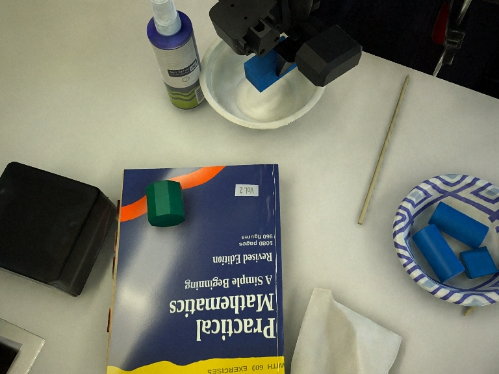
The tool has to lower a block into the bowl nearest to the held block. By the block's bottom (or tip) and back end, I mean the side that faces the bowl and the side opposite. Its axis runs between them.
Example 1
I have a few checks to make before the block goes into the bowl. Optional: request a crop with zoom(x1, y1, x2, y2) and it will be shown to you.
zoom(120, 0, 370, 250)
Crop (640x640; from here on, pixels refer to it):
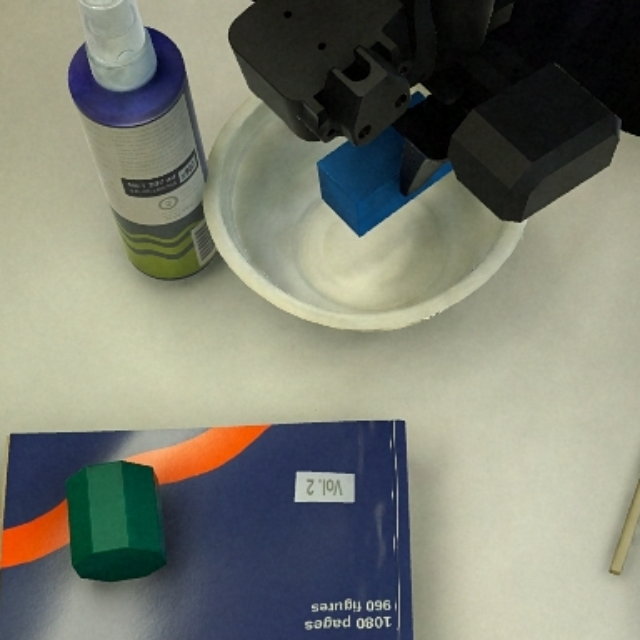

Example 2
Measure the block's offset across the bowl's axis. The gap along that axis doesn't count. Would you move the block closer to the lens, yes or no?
No

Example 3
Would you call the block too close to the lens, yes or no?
Yes

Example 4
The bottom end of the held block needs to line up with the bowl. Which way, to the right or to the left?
Left

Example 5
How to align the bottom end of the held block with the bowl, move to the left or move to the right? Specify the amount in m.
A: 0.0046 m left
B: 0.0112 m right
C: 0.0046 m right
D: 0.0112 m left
D

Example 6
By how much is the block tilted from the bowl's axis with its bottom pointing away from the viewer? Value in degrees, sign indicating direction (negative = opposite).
1

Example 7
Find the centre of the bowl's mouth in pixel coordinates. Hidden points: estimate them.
[366, 183]

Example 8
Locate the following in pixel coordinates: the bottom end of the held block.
[389, 182]

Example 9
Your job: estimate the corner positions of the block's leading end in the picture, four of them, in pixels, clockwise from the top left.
[321, 198], [418, 128], [458, 166], [359, 238]

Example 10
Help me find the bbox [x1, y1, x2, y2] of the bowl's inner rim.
[220, 65, 513, 312]

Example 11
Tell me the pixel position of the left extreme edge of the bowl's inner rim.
[219, 191]

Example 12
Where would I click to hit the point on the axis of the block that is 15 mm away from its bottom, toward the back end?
[388, 164]

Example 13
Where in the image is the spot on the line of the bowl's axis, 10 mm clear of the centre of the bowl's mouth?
[365, 171]

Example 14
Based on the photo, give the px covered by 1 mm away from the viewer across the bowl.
1.8

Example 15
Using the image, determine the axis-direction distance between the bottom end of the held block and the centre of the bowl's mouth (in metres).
0.0026 m

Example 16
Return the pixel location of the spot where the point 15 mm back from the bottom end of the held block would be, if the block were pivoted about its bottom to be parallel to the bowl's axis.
[389, 163]

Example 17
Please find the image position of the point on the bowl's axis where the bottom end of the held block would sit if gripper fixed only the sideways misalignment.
[365, 180]

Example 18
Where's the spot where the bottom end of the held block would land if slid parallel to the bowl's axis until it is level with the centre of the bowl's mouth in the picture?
[389, 185]
